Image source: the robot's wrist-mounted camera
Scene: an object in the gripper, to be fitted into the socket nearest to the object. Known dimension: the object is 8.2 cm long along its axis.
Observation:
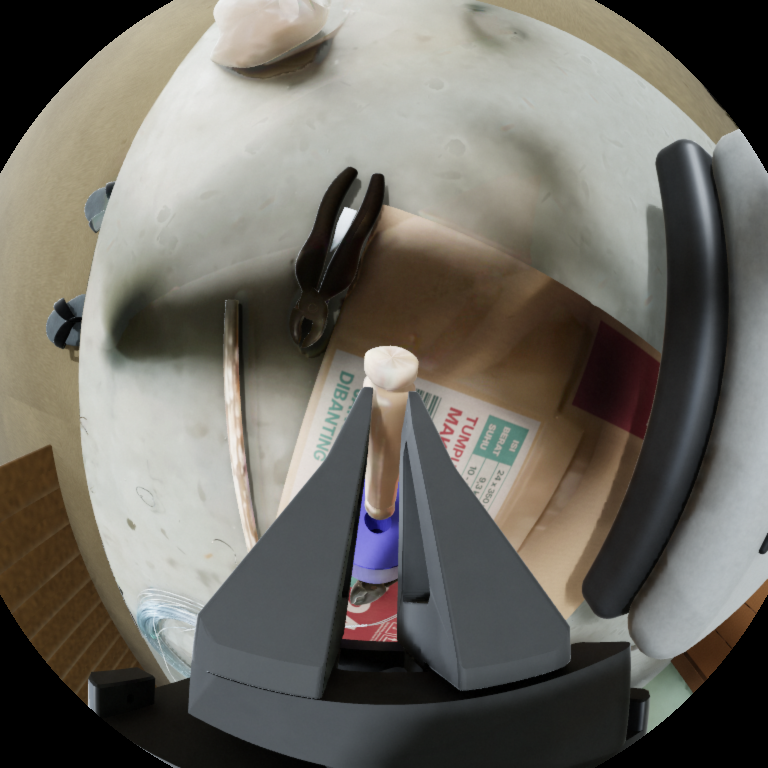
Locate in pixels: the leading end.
(379, 507)
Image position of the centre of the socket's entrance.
(377, 520)
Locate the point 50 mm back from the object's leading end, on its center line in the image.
(385, 434)
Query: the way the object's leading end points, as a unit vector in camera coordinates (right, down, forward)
[-0.05, 0.82, 0.57]
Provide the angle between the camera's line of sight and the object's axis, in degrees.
32°
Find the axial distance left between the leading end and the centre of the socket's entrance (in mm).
32 mm
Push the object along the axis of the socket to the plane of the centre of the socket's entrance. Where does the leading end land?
(378, 528)
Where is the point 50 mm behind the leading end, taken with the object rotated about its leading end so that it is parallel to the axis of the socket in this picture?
(383, 451)
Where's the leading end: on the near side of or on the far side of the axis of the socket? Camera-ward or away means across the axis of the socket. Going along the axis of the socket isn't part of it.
near side
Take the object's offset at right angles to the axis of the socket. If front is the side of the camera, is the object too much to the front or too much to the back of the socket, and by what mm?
Too much to the front, 5 mm.
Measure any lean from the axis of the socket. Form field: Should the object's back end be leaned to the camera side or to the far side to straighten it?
The back end should be leaned 9° to the camera side.
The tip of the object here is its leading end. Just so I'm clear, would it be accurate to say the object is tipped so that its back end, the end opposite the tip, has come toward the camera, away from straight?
No
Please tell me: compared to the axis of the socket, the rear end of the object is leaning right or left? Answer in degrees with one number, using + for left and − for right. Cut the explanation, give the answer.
-1
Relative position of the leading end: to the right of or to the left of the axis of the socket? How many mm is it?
0 mm
